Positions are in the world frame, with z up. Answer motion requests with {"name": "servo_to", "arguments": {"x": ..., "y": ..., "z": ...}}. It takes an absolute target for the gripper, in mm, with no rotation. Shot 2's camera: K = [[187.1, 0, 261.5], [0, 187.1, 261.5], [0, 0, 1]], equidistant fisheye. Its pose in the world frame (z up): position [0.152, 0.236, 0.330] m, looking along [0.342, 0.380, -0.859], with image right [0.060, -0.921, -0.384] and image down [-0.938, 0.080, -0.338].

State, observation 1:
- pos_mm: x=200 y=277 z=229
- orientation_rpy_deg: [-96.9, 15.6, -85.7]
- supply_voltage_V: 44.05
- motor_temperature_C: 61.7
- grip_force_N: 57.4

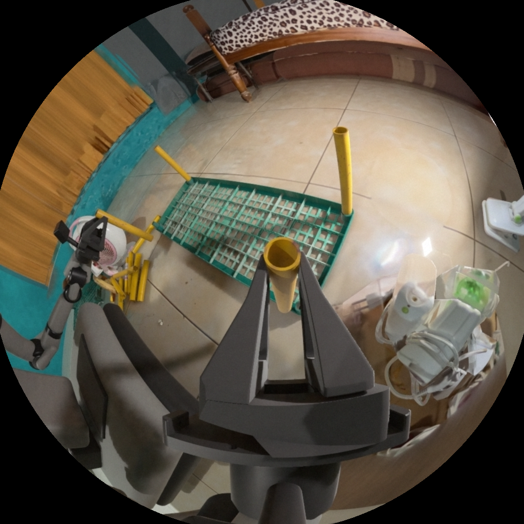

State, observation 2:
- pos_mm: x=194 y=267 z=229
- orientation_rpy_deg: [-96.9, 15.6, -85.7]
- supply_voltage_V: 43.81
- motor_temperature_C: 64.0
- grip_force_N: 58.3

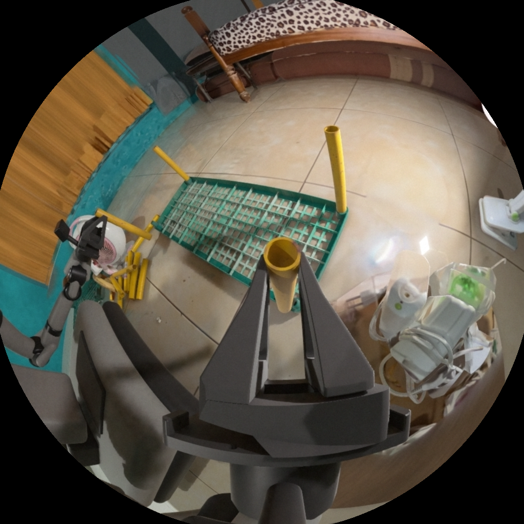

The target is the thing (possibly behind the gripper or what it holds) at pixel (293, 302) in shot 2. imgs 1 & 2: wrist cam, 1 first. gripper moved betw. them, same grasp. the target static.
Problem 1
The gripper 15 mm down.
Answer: {"name": "servo_to", "arguments": {"x": 194, "y": 267, "z": 214}}
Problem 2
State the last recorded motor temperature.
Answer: 64.0 C
